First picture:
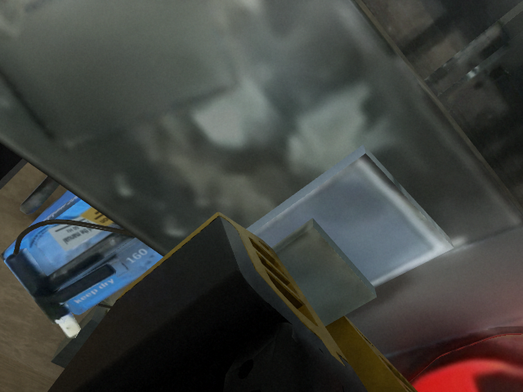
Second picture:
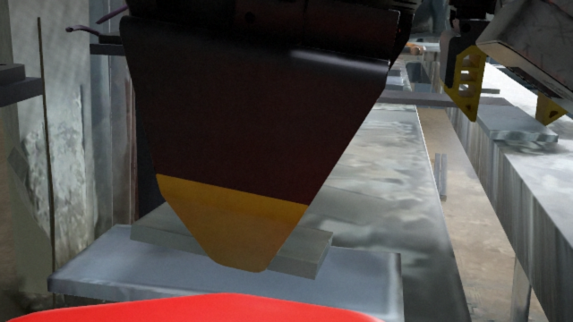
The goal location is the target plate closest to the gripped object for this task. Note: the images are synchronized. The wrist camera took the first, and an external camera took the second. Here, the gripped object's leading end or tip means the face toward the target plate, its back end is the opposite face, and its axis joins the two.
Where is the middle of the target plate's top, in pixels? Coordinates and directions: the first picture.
(279, 282)
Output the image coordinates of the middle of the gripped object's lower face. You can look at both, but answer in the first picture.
(276, 298)
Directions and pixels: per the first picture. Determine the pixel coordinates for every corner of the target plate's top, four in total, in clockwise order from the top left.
(135, 310), (368, 151), (455, 248), (223, 365)
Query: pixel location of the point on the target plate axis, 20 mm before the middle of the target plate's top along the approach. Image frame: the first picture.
(276, 334)
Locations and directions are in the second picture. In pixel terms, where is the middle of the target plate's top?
(237, 264)
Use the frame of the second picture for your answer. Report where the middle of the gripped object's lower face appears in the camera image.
(235, 243)
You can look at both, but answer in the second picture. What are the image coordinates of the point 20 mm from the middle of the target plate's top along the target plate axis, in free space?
(238, 203)
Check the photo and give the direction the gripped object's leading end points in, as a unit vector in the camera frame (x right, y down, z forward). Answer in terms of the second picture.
[-0.15, 0.97, 0.19]
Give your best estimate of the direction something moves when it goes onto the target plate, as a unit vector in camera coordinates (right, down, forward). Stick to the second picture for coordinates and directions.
[-0.04, 0.96, 0.28]
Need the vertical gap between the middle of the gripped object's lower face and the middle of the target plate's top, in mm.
6.6 mm
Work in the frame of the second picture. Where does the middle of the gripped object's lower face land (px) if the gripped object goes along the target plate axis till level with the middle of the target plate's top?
(235, 263)
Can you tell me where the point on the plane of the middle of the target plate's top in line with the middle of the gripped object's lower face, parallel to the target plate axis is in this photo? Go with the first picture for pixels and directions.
(276, 282)
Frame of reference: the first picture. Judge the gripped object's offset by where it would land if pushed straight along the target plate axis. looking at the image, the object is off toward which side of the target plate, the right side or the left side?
the left side
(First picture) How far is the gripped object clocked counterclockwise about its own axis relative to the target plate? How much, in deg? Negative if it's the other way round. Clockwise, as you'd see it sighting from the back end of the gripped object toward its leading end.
0
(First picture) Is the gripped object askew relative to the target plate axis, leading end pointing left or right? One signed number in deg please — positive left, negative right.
0
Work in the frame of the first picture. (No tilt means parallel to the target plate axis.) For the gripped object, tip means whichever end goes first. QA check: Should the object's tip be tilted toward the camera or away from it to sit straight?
The tip should be tilted 8° toward the camera.
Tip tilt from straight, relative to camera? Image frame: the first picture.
8° away from the camera.
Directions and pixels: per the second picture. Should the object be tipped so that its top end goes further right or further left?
left
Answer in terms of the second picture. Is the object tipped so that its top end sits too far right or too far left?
right
